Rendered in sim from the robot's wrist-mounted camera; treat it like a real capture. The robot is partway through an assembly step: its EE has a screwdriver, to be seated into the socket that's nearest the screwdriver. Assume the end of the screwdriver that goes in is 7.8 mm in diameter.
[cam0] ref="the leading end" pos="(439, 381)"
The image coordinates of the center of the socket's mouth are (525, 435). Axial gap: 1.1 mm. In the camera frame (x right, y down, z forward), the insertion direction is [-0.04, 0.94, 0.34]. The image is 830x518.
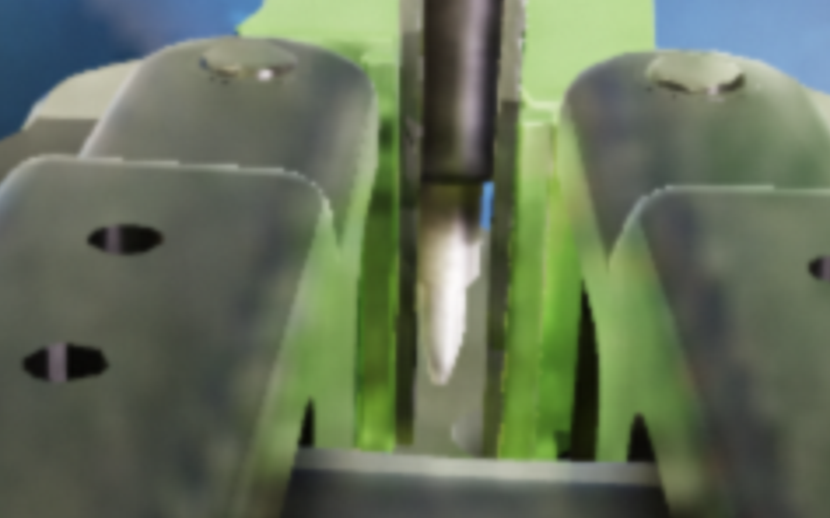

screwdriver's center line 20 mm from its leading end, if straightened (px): (455, 92)
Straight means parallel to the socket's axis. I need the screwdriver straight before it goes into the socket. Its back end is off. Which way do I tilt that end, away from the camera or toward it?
Toward the camera.
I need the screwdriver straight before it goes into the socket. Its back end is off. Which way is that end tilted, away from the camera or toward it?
Away from the camera.
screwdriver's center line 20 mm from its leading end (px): (454, 83)
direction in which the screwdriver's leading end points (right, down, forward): [-0.04, 0.97, 0.22]
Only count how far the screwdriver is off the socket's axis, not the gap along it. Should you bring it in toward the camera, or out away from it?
In toward the camera
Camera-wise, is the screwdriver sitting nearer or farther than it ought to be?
farther
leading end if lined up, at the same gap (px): (526, 420)
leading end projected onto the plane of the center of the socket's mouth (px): (438, 396)
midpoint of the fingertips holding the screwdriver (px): (454, 46)
